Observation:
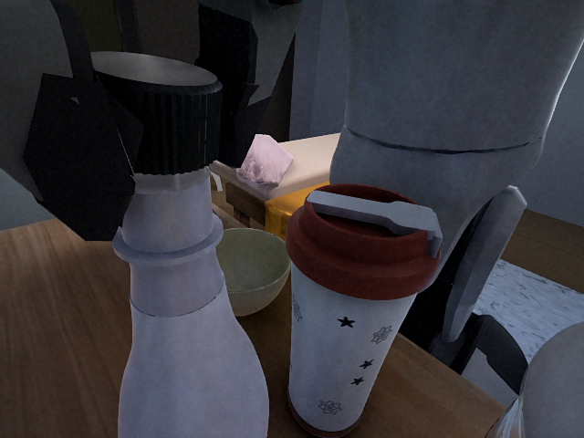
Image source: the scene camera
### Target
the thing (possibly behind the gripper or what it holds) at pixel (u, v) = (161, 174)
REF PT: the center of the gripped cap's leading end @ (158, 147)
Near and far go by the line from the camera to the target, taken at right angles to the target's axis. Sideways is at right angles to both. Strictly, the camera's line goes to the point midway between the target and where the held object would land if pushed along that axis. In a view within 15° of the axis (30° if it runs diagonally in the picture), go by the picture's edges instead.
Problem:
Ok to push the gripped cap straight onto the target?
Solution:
No. Tilt the gripped cap's tail end 5° left and 9° to the far side, pivoting on its leading end. Then slide it straight on.
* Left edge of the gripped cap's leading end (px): (87, 144)
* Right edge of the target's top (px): (209, 171)
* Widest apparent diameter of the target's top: 100 px
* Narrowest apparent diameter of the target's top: 33 px
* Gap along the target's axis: 8 mm
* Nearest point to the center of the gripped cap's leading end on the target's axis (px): (157, 146)
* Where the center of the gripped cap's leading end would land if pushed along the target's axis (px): (162, 175)
